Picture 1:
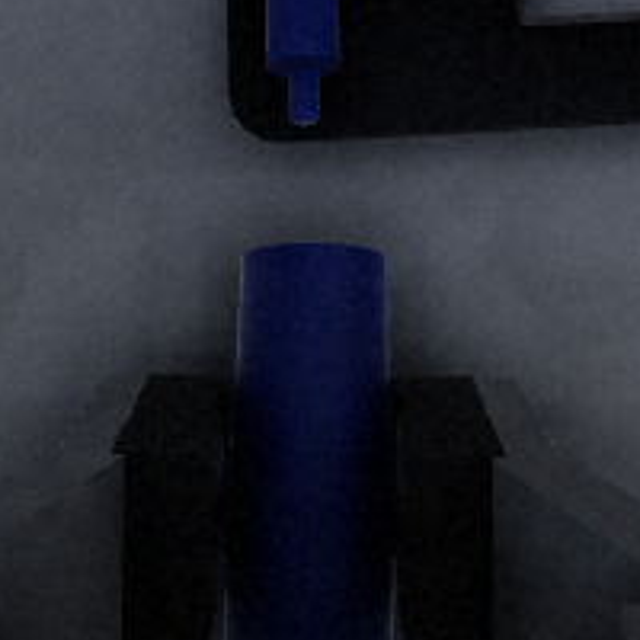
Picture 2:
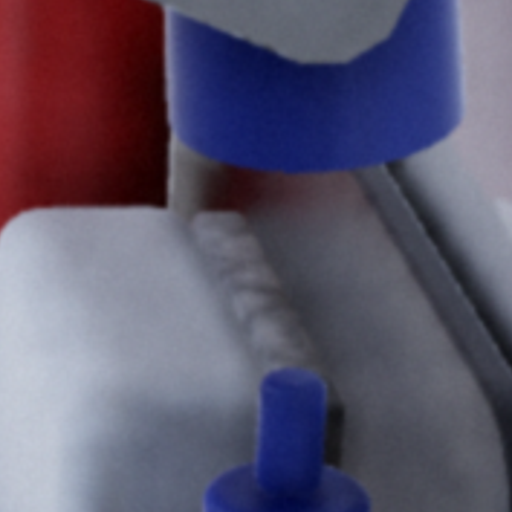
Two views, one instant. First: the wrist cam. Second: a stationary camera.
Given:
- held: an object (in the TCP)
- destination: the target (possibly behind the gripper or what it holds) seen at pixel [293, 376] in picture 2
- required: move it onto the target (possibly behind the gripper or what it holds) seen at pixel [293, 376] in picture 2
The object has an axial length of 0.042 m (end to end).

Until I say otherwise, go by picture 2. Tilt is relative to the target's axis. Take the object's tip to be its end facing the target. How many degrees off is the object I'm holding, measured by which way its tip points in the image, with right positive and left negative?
6°

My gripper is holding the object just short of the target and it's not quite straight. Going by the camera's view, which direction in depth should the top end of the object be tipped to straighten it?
Away from the camera

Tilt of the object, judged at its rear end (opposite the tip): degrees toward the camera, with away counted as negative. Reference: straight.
5°

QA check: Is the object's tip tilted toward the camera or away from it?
The tip is tilted 5° away from the camera.
